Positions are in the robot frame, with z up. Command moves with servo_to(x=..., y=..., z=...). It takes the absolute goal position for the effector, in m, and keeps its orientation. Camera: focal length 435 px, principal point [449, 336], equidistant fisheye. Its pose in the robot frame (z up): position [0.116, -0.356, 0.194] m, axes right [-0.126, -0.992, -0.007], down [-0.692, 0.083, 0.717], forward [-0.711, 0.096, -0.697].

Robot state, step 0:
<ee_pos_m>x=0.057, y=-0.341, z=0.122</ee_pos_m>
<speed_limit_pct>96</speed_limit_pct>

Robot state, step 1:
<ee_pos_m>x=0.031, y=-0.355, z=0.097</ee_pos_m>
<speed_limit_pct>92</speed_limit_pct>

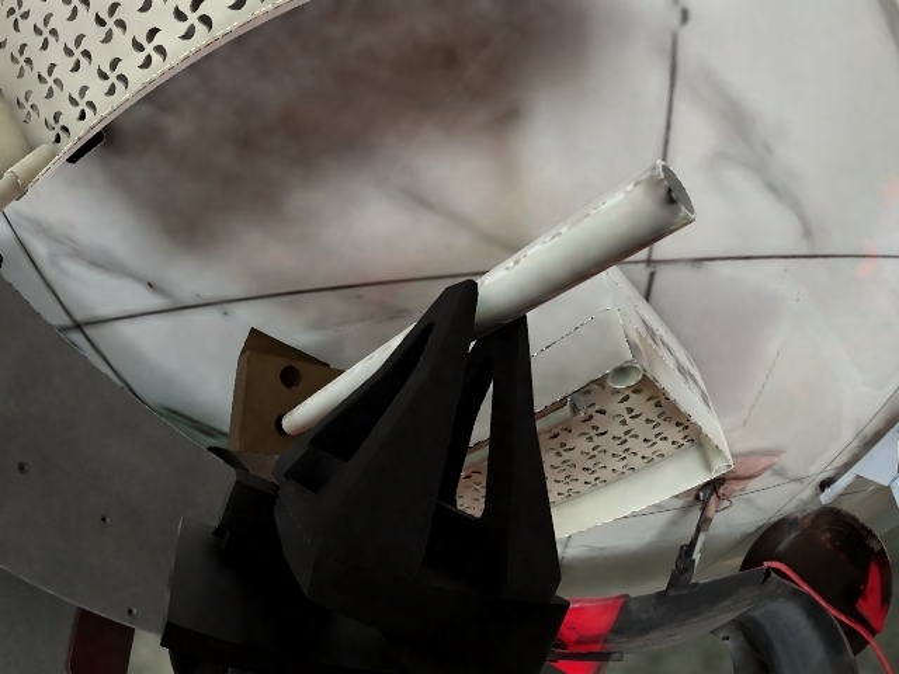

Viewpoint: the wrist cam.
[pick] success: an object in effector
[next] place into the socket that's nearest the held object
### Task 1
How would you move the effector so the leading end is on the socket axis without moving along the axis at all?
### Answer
servo_to(x=0.031, y=-0.355, z=0.097)
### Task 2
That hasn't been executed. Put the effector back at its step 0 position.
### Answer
servo_to(x=0.057, y=-0.341, z=0.122)
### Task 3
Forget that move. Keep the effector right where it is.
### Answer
servo_to(x=0.031, y=-0.355, z=0.097)
